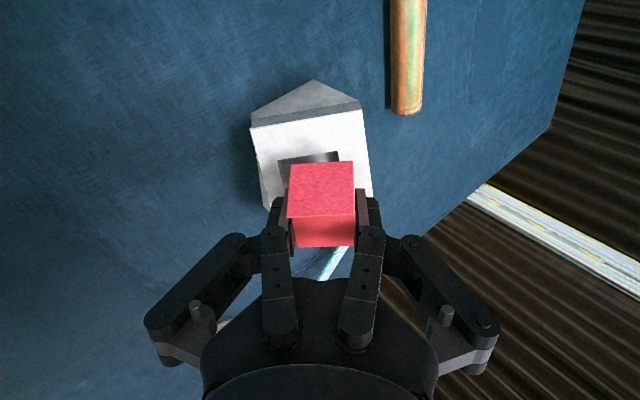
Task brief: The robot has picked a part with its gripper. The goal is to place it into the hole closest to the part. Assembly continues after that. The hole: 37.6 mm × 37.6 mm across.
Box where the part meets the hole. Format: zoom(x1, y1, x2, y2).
zoom(230, 80, 430, 280)
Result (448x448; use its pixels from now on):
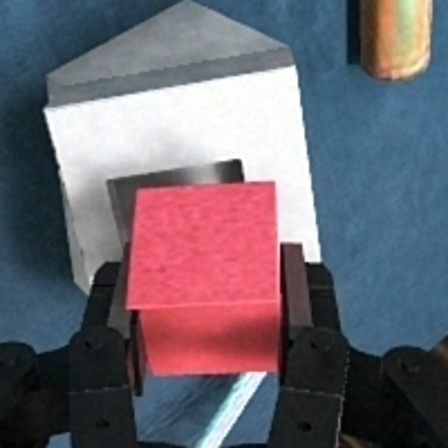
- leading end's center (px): (213, 225)
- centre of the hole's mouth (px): (185, 232)
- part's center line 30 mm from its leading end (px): (210, 323)
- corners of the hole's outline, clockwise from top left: (105, 179), (241, 157), (261, 281), (134, 300)
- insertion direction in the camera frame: [0.03, -0.43, 0.90]
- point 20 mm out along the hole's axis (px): (181, 262)
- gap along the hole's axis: 10.4 mm
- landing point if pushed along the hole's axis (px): (214, 210)

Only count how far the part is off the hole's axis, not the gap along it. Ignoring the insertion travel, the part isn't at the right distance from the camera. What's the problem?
It's too close to the camera.

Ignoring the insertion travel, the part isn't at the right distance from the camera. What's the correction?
Move it farther from the camera.

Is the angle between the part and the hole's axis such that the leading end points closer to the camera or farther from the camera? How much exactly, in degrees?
closer, 31°

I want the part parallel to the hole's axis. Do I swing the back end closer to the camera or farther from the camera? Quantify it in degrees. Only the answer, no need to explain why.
closer, 31°

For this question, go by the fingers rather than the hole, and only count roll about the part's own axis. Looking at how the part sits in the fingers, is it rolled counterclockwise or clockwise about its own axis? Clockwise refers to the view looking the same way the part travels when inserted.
counterclockwise

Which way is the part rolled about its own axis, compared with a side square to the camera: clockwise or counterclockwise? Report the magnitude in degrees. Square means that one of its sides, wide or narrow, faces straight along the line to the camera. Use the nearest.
counterclockwise, 8°

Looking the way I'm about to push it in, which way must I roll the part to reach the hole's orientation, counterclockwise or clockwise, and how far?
Counterclockwise, 4°.

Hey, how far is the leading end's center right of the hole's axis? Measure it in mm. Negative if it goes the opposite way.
7.4

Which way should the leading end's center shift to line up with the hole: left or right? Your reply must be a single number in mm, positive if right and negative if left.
-7.4
